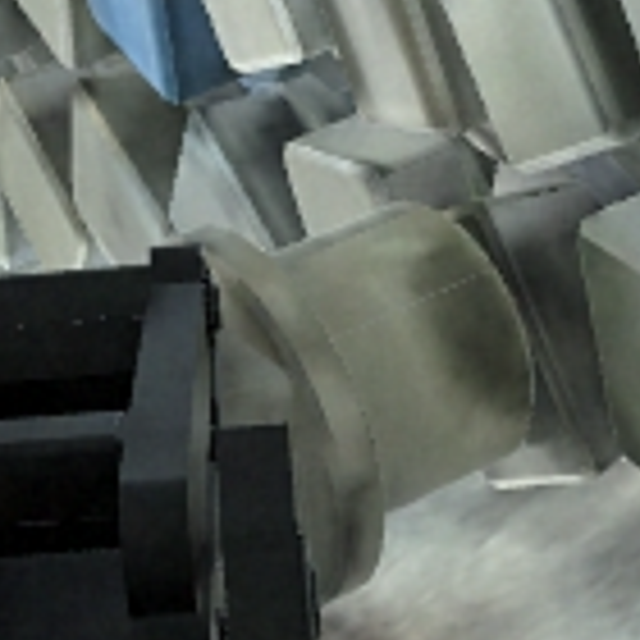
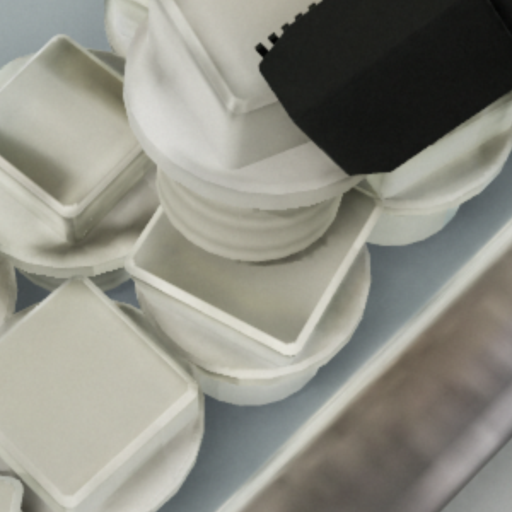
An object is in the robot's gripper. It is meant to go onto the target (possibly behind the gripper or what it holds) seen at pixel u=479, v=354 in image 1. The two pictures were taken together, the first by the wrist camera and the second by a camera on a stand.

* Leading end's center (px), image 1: [457, 326]
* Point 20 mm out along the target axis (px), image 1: [232, 463]
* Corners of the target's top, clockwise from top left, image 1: [375, 234], [475, 200], [592, 485], [482, 494]
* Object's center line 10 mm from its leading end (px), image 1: [340, 379]
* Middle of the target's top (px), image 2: [255, 231]
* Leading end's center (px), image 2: [248, 187]
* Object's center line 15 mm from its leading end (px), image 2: [261, 100]
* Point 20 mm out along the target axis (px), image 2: [260, 136]
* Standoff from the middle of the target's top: 1.9 mm
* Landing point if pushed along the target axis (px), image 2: [248, 196]
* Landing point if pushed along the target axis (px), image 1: [481, 316]

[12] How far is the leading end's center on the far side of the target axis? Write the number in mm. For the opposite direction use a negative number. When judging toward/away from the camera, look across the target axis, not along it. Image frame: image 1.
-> -3.4

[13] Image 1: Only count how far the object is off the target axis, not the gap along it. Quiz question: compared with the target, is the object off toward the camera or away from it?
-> Toward it

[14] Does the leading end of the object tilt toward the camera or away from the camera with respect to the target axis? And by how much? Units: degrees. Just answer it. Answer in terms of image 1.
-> Away, 8°

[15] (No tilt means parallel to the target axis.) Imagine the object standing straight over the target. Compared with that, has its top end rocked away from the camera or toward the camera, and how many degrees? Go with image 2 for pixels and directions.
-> Away from the camera, 7 degrees.

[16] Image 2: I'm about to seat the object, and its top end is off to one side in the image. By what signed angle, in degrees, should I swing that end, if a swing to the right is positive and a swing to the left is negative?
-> -4°

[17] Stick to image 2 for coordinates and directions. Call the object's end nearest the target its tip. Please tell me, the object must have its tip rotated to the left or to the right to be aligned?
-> To the right.
